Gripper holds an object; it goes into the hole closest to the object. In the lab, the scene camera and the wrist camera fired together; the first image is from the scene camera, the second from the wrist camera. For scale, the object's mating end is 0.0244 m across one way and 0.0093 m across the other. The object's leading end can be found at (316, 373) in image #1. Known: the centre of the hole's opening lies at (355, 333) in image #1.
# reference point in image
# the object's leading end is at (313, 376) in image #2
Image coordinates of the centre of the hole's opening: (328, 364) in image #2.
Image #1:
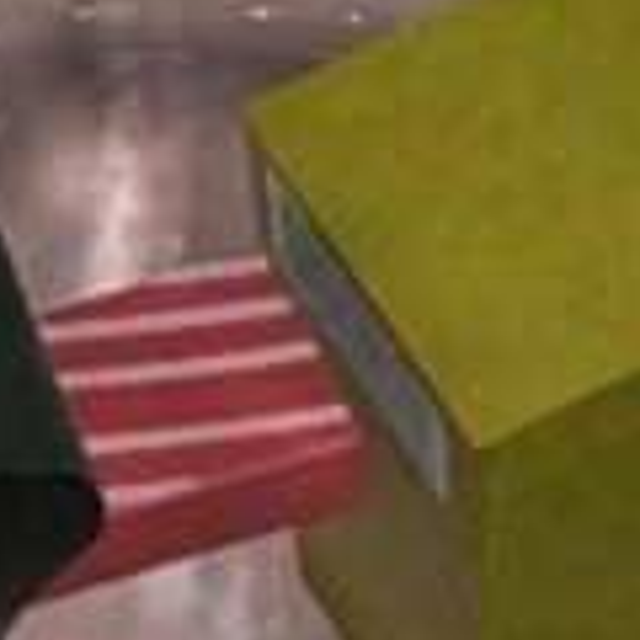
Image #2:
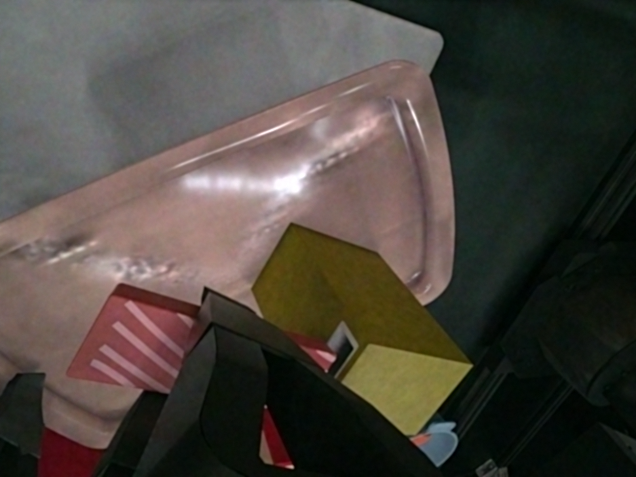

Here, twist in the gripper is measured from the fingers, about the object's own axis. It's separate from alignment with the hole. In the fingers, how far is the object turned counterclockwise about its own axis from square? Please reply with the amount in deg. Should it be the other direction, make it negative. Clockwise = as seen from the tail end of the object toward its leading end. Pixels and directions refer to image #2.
13

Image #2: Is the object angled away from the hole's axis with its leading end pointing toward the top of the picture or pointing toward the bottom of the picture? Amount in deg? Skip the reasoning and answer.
3° down

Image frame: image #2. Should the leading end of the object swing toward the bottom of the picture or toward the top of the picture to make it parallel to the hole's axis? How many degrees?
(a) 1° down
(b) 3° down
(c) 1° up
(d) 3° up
d

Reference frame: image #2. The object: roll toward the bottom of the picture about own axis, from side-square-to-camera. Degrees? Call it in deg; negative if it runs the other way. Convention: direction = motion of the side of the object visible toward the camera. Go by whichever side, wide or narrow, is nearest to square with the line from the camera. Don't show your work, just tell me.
29

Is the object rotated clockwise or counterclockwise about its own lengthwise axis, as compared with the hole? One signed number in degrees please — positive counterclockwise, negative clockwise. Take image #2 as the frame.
9

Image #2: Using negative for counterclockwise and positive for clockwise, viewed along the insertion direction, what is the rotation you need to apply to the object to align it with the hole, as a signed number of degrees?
+9°

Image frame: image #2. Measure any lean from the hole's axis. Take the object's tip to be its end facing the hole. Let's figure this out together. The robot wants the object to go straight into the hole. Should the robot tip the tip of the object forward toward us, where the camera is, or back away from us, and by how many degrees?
Forward toward us, 8 degrees.

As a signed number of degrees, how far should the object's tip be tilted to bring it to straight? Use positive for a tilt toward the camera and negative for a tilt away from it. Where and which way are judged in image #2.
+8°
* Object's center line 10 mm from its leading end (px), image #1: (204, 409)
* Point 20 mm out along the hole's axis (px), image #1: (149, 435)
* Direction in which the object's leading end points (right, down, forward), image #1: [0.94, -0.32, 0.13]
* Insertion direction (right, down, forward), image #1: [0.88, -0.45, 0.13]
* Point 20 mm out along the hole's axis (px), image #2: (281, 357)
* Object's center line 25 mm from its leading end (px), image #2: (258, 364)
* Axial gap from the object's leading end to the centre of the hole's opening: 5.6 mm
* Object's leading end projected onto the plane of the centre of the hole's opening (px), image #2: (326, 378)
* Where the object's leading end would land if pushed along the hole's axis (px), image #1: (375, 344)

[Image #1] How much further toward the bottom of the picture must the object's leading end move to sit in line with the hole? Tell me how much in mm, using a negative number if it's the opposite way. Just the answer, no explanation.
-1.5

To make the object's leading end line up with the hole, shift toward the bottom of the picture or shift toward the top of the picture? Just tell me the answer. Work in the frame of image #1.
Up

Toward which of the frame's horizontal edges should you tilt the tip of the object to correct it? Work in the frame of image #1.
Toward the top edge

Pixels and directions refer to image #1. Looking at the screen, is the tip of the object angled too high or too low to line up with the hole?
Too low
